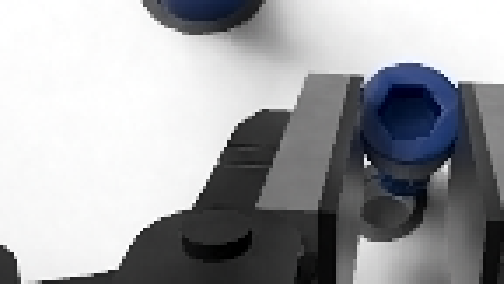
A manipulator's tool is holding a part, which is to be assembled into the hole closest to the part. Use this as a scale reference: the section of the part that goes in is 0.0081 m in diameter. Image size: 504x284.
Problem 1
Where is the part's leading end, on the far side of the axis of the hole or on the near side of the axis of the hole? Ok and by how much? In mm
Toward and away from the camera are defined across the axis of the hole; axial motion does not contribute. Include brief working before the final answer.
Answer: Bottom at (404, 172), hole at (385, 201)
Gap along the axis ≈ 1.9 mm
Pushed straight in, it lands at (404, 176)
Its miss has a component of 25.3 px to the far side
Scale that way ≈ 6.17 px/mm
Offset = 25.3 / 6.17 = 4.1 mm
=> 4.1 mm to the far side
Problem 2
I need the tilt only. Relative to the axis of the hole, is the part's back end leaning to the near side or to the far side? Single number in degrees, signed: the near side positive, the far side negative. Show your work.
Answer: If it were straight, the part would be seen about 22° from end-on
It's seen about 15° from end-on
Its back end leans 22 - 15 = 7° to the near side, so its bottom points to the far side
=> +7
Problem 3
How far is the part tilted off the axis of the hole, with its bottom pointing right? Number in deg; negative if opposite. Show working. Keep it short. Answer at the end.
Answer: Bottom at (404, 172)
20 mm back along its center line: (408, 132)
If it were straight, that would be at (410, 114)
The difference has a component of 0.9 px left
At about 7.84 px/mm, that's 0.9 / 7.84 = 0.1 mm
Its back end leans asin(0.1 / 20) = 0° that way
=> 0
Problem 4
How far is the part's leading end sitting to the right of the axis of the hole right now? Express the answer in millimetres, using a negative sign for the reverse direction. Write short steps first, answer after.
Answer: Bottom at (404, 172), hole at (385, 201)
Gap along the axis ≈ 1.9 mm
Pushed straight in, it lands at (404, 176)
Its miss has a component of 16.8 px right
Scale that way ≈ 6.6 px/mm
Offset = 16.8 / 6.6 = 2.5 mm
=> +2.5
